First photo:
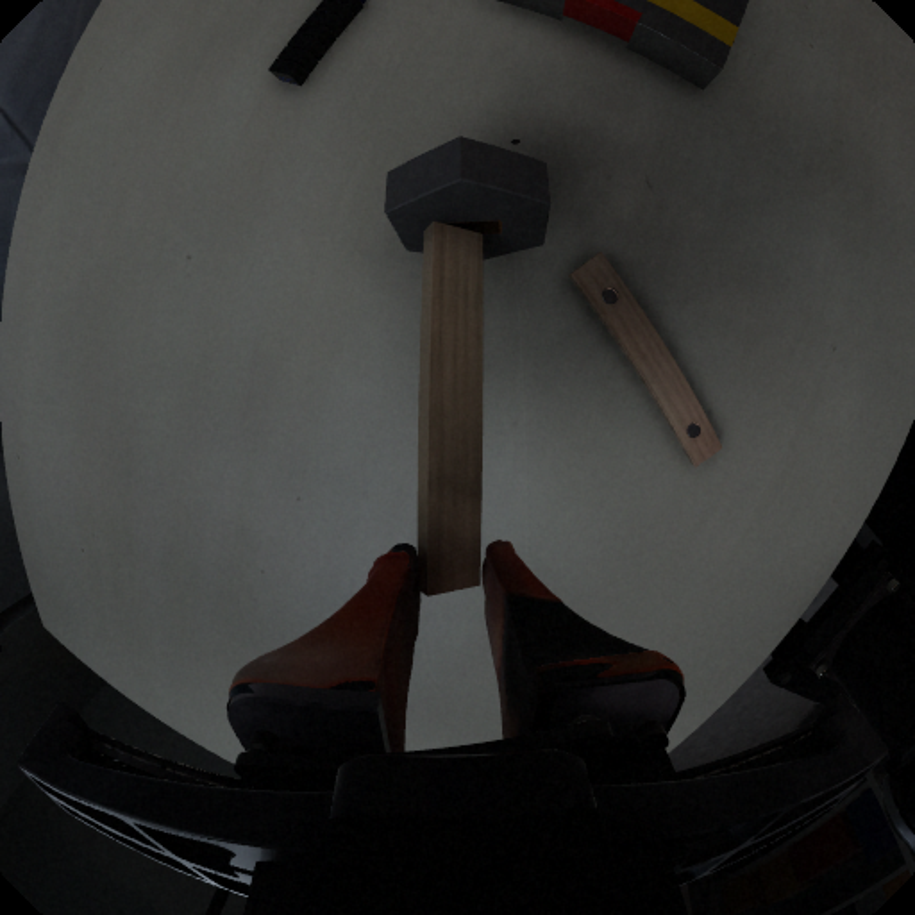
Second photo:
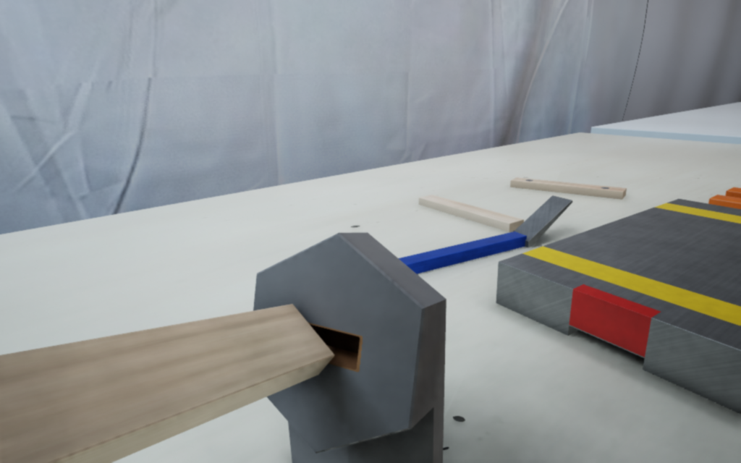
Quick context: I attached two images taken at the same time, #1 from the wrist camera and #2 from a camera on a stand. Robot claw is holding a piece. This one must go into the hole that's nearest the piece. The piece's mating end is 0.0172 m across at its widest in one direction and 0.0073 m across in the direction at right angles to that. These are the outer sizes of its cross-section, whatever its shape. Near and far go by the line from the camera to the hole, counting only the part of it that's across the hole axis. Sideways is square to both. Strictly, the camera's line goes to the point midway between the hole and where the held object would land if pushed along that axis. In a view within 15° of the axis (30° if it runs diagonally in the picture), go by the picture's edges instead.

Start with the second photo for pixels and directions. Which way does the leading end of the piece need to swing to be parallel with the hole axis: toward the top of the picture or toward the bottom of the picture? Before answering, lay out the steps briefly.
Leading end at (305, 338)
50 mm back along its center line: (116, 395)
If it were straight, that would be at (117, 404)
The difference has a component of 8.9 px toward the top of the picture
At about 6.64 px/mm, that's 8.9 / 6.64 = 1.3 mm
Its back end leans asin(1.3 / 50) = 1° that way, so its leading end points toward the bottom of the picture
Answer: up
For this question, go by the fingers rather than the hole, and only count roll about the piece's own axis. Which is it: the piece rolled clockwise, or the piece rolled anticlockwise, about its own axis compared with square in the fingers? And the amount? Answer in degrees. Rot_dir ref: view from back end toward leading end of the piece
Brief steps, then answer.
Across its leading end, its midline runs from (285, 313) to (327, 365)
Square in the fingers, that would run from (278, 326) to (334, 351)
So it's rolled about 26° clockwise
Answer: 26 degrees clockwise
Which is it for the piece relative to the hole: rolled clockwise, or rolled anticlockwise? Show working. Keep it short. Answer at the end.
Across its leading end, its midline runs from (285, 313) to (327, 365)
Matched to the hole, that would run from (278, 331) to (335, 346)
So it's rolled about 35° clockwise
Answer: clockwise
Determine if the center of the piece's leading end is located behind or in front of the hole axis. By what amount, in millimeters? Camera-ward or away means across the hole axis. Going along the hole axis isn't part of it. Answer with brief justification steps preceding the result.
The second photo: leading end at (305, 338), hole at (326, 344)
The first photo: leading end at (453, 231), hole at (470, 228)
Let g be the gap along the axis, d the offset away from the second photo's camera, and s the offset downward in the second photo
s ≈ -3.2 mm
In the second photo it looks 4.1 mm out along the axis: 0.57 g + 0.82 d + 0.02 s = 4.1
In the first photo it looks 1.0 mm out along the axis: 0.88 g + 0.27 d + 0.4 s = 1.0
Solving: g = 1.3 mm, d = 4.2 mm
Answer: 4.2 mm behind
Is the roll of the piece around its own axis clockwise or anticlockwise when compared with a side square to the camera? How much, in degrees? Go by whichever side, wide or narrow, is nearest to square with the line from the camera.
29 degrees anticlockwise
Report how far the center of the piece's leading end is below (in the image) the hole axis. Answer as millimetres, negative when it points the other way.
-3.2
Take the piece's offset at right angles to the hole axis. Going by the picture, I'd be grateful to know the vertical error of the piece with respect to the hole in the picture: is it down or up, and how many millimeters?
Up, 3.2 mm
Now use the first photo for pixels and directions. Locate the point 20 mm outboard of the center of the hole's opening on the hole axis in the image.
(471, 285)
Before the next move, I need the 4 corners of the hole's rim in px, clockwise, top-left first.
(440, 224), (498, 221), (499, 233), (444, 235)
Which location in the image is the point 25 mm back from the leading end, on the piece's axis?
(452, 304)
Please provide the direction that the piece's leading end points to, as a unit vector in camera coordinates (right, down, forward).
[0.01, -1.00, -0.01]
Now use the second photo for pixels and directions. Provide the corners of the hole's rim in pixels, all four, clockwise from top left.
(297, 321), (359, 336), (356, 370), (294, 352)
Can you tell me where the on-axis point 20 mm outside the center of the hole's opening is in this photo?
(273, 365)
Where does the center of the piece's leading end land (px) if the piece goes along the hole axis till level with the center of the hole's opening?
(308, 337)
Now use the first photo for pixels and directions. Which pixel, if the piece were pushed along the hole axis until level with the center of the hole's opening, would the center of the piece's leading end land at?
(453, 228)
